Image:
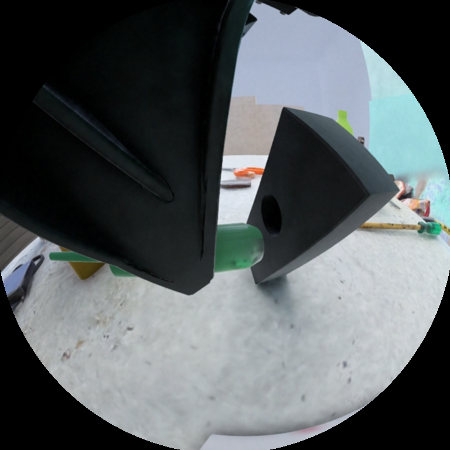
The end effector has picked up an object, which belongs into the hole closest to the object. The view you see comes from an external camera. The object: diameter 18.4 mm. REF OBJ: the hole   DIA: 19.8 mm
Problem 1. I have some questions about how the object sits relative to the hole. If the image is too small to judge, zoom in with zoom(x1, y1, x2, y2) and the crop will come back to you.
zoom(190, 180, 350, 340)
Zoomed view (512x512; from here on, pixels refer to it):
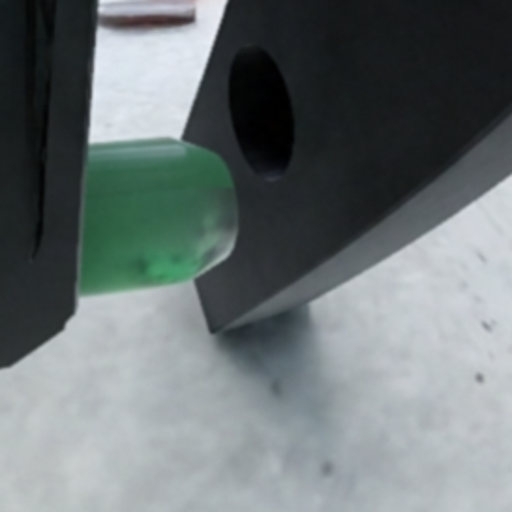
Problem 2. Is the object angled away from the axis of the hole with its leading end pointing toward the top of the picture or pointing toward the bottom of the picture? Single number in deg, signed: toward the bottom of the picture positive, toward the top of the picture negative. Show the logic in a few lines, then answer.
Leading end at [226, 204]
10 mm back along its center line: [153, 213]
If it were straight, that would be at [152, 221]
The difference has a component of 8.2 px toward the top of the picture
At about 8.07 px/mm, that's 8.2 / 8.07 = 1.0 mm
Its rear end leans asin(1.0 / 10) = 6° that way, so its leading end points toward the bottom of the picture
So: 6
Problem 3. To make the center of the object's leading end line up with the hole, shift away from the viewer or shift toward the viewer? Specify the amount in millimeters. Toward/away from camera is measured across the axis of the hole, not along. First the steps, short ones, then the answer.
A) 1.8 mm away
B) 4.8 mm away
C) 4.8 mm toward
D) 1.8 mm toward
Leading end at [226, 204], hole at [257, 112]
Gap along the axis ≈ 9.5 mm
Pushed straight in, it lands at [289, 188]
Its miss has a component of 15.6 px toward the viewer
Scale that way ≈ 3.27 px/mm
Offset = 15.6 / 3.27 = 4.8 mm
So: B
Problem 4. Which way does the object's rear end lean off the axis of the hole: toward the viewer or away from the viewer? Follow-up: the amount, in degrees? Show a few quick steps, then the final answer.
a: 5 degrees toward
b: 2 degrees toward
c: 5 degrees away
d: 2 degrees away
Leading end at [226, 204]
10 mm back along its center line: [153, 213]
If it were straight, that would be at [152, 221]
The difference has a component of 1.5 px toward the viewer
At about 1.89 px/mm, that's 1.5 / 1.89 = 0.8 mm
Its rear end leans asin(0.8 / 10) = 5° that way, so its leading end points away from the viewer
So: a
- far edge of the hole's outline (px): [232, 122]
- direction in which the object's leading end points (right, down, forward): [0.97, -0.07, 0.24]
